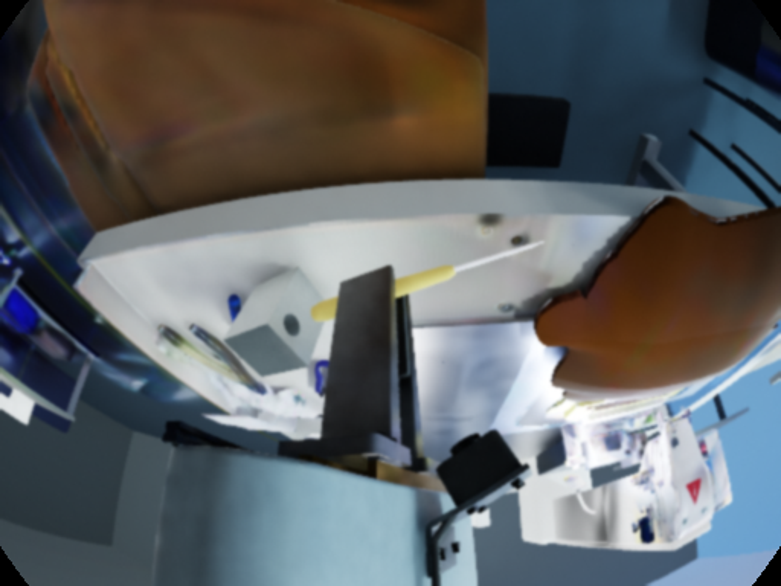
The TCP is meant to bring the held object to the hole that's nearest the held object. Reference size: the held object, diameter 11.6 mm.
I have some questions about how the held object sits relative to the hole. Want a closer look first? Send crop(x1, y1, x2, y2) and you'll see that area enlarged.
crop(220, 240, 380, 400)
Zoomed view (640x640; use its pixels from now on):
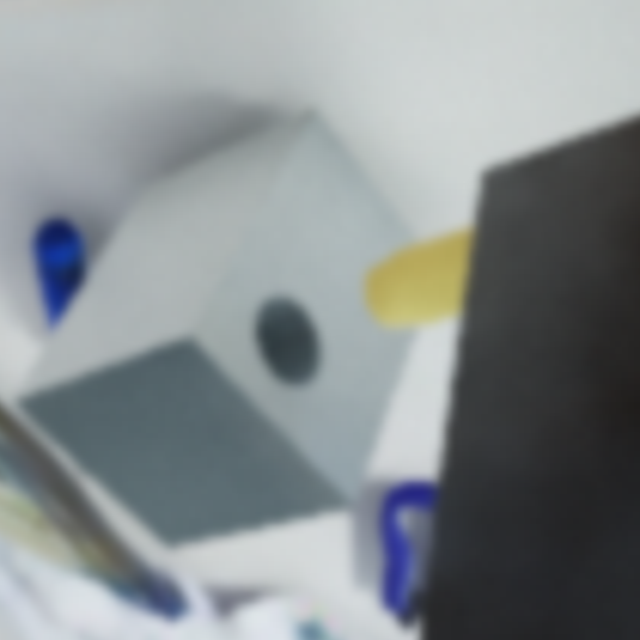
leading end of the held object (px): (372, 300)
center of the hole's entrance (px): (289, 341)
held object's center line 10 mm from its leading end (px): (428, 282)
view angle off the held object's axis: 57°
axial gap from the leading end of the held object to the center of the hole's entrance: 20 mm
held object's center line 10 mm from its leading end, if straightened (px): (425, 281)
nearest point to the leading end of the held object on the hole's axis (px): (387, 307)
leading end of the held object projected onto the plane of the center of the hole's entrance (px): (273, 334)

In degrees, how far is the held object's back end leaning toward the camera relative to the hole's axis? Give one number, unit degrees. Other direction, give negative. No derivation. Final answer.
-4

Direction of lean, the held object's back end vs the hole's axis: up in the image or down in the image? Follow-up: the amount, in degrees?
1° down

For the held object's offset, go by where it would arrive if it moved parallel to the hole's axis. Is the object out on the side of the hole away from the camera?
No
